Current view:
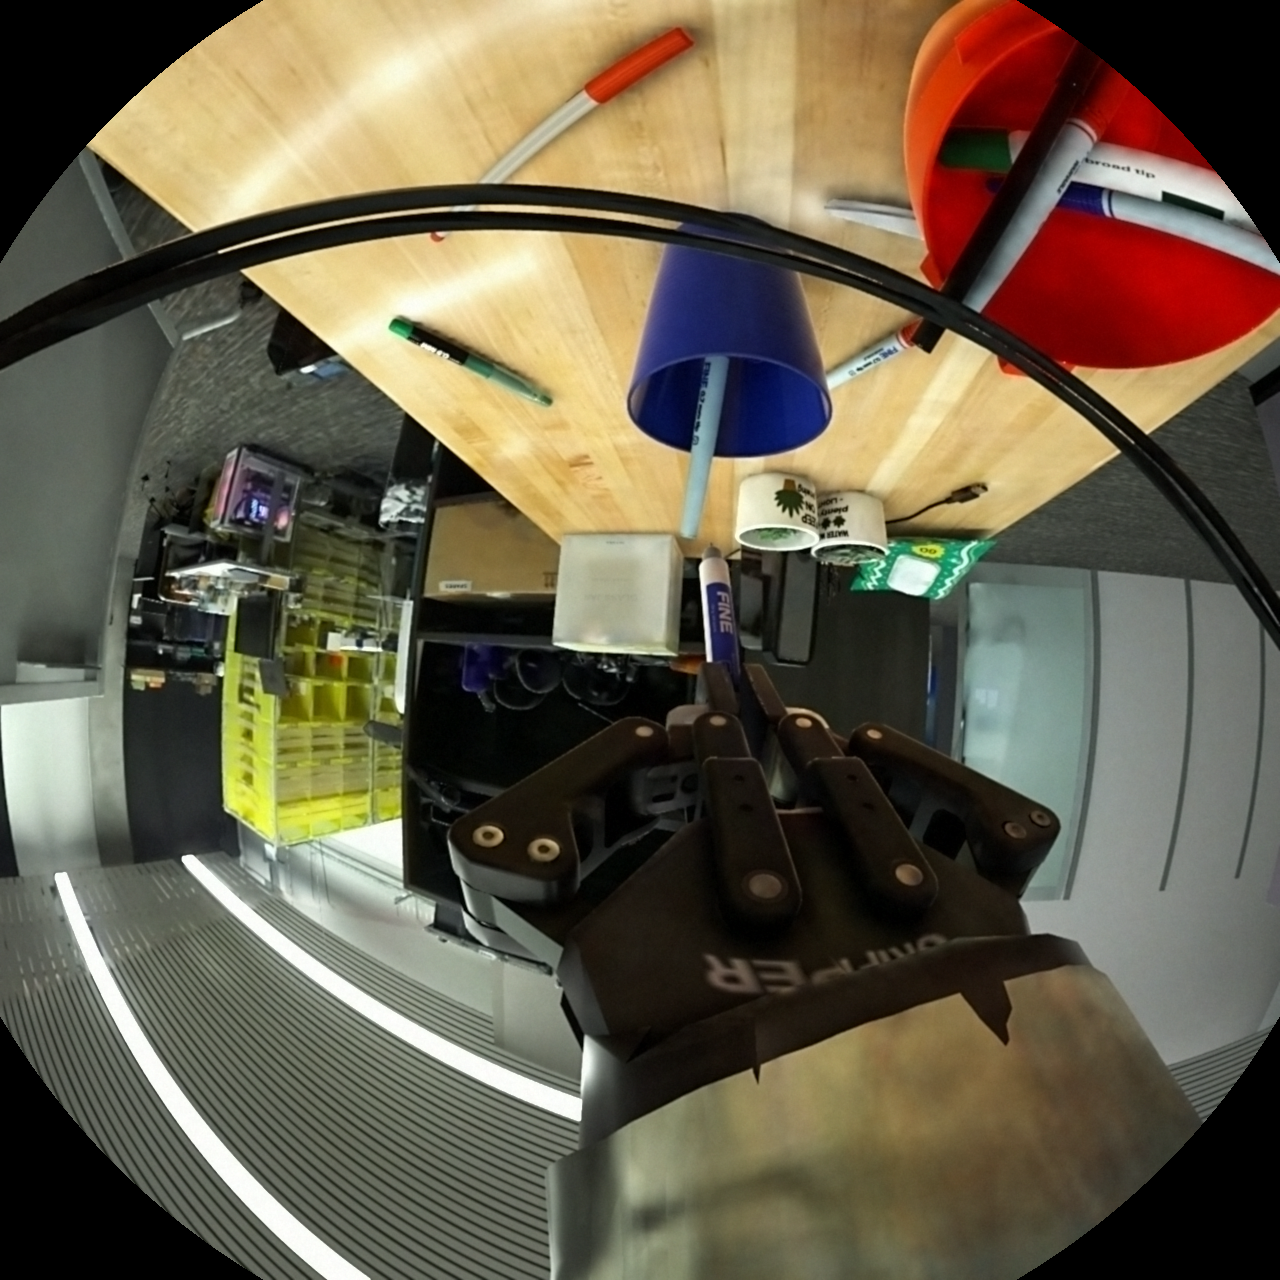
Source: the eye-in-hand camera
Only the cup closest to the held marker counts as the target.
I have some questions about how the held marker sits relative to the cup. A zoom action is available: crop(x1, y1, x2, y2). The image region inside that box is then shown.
crop(580, 350, 920, 690)
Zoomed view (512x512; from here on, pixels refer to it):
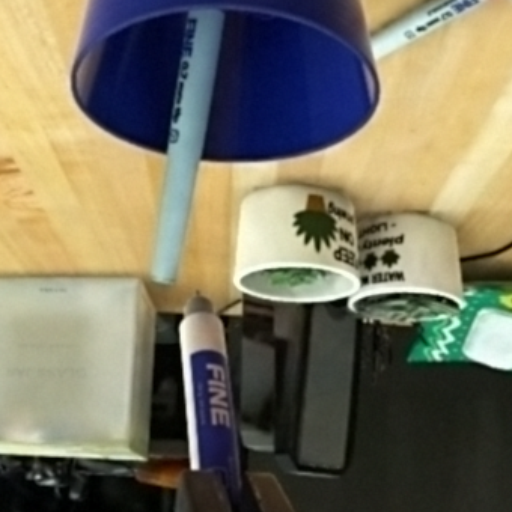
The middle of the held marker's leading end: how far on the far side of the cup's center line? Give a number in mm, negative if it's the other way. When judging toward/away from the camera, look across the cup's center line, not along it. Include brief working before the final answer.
Leading end at (197, 290), cup at (225, 97)
Gap along the axis ≈ 44.7 mm
Pushed straight in, it lands at (202, 150)
Its miss has a component of 53.5 px away from the camera
Scale that way ≈ 1.65 px/mm
Offset = 53.5 / 1.65 = 32.4 mm
Answer: 32.4
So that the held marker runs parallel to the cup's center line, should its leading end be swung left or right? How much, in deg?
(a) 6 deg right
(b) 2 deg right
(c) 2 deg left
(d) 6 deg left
a
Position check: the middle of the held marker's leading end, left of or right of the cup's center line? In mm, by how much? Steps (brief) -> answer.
Leading end at (197, 290), cup at (225, 97)
Gap along the axis ≈ 44.7 mm
Pushed straight in, it lands at (202, 150)
Its miss has a component of 22.0 px left
Scale that way ≈ 3.55 px/mm
Offset = 22.0 / 3.55 = 6.2 mm
Answer: Left, 6.2 mm
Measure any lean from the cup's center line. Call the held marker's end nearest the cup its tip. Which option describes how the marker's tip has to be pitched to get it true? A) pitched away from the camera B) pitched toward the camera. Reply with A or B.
B
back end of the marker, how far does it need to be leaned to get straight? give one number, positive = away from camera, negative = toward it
+32°
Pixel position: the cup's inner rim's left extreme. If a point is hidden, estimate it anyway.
(76, 95)
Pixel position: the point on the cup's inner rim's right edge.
(372, 107)
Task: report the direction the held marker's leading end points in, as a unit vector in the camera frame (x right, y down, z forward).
[0.02, -0.80, 0.60]
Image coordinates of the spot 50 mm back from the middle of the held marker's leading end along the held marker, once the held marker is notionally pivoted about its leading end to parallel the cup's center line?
(188, 465)
